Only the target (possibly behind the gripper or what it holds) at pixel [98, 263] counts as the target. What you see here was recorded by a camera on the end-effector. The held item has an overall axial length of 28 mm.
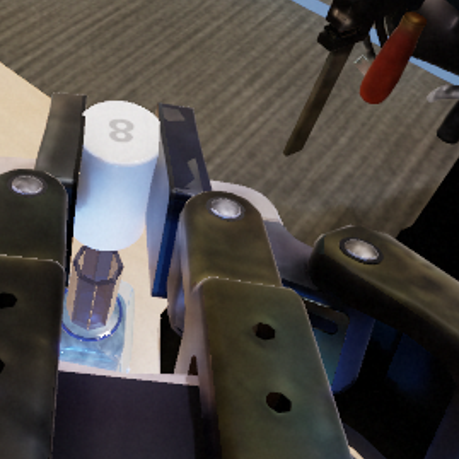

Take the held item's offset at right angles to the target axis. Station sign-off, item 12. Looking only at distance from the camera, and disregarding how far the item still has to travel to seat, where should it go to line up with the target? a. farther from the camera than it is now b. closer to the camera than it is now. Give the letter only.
a
